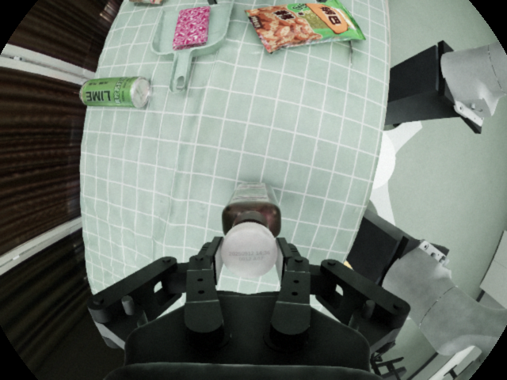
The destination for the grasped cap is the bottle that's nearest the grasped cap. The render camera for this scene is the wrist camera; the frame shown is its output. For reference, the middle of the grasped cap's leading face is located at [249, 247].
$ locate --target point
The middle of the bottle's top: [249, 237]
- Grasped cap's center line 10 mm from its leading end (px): [249, 252]
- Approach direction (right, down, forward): [0.02, -0.20, 0.98]
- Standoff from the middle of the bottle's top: 17.4 mm
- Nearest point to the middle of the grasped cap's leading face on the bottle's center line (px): [249, 246]
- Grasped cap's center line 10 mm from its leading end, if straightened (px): [248, 253]
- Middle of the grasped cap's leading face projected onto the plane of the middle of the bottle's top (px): [250, 237]
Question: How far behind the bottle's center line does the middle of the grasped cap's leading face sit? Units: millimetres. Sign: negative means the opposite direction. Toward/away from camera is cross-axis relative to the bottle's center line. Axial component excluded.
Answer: +0.3
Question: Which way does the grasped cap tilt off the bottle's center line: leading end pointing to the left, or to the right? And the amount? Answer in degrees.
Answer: Left, 1°
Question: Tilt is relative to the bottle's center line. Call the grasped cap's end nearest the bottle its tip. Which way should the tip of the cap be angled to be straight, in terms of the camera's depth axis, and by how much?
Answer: Toward the camera, 5°
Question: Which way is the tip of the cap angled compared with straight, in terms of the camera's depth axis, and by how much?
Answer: Away from the camera, 5°
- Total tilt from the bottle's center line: 6°
